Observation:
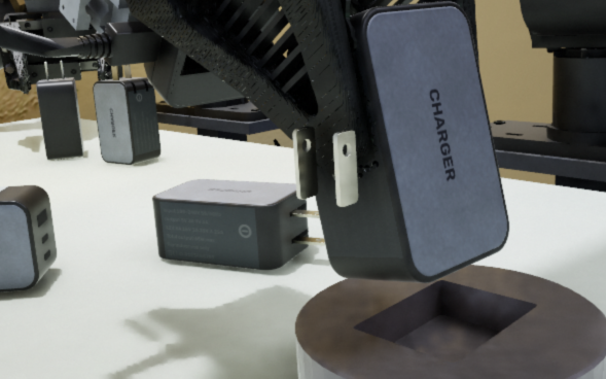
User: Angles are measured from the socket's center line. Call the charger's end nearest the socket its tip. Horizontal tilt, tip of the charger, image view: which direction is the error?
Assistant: Right
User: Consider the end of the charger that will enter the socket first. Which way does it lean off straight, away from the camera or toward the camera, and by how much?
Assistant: Toward the camera, 7°
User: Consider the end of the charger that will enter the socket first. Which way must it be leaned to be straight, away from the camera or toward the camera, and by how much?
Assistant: Away from the camera, 7°
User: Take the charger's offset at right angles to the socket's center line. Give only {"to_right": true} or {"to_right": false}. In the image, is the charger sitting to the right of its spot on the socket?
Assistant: {"to_right": false}
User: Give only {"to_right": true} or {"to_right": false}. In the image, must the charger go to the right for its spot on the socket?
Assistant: {"to_right": true}
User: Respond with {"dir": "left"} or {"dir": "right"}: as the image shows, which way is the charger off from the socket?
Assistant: {"dir": "left"}
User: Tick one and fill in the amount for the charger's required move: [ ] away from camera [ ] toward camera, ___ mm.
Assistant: Away from camera, 6.9 mm
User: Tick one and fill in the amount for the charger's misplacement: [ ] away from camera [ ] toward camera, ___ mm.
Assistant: Toward camera, 6.9 mm
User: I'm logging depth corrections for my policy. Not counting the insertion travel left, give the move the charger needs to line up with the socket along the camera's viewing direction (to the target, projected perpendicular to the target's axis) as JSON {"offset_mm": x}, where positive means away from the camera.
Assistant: {"offset_mm": 6.9}
